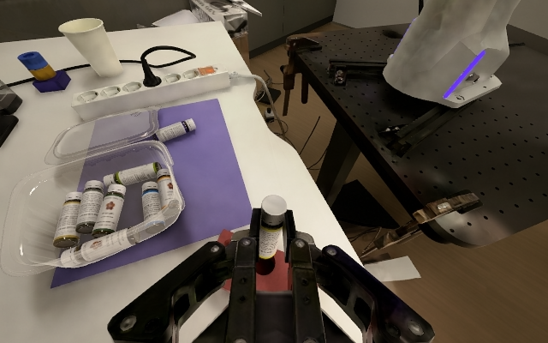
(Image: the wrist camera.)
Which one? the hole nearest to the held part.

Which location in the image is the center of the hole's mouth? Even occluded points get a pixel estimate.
(264, 262)

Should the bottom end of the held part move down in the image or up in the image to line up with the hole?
Down

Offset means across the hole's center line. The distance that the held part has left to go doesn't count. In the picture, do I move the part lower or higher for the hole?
Move it lower in the picture.

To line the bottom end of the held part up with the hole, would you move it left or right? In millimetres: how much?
1.5 mm left

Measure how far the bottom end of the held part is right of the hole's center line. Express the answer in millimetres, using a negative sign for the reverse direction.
1.5

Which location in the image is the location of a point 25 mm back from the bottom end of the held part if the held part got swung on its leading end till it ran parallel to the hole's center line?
(264, 241)

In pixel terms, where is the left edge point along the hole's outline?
(252, 262)

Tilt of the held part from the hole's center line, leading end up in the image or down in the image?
Down

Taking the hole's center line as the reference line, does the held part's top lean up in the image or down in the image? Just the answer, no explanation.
Up

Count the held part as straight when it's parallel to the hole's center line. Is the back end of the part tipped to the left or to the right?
right

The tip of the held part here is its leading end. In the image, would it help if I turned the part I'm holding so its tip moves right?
Yes

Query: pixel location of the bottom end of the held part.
(265, 248)

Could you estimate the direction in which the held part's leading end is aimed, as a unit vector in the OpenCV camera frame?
[-0.12, 0.72, 0.69]

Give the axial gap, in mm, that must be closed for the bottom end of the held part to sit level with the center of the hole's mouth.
Unclear from nearly end-on: probably 10 to 36 mm. A side view would settle it.

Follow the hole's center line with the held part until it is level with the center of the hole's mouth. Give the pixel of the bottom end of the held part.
(265, 253)
